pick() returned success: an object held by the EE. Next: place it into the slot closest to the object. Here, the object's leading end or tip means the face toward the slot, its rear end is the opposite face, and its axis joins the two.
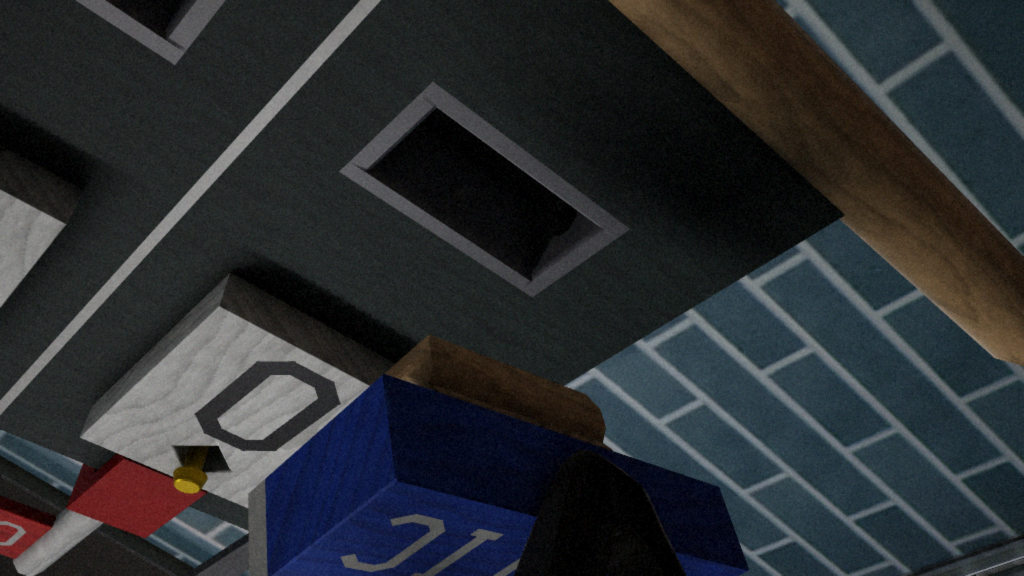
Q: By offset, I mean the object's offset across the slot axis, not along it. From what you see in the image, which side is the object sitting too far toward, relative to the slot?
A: The right
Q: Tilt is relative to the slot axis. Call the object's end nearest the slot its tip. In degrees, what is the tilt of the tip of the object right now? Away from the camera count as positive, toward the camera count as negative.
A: -2°
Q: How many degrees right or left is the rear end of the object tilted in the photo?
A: 12° right.
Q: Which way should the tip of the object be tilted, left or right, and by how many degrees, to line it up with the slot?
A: Right, 12 degrees
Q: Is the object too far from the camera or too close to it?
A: Too far from the camera, by 12.3 mm.
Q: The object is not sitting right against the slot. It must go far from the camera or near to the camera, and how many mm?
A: Near to the camera, by 12.3 mm.
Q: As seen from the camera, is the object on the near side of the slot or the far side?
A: far
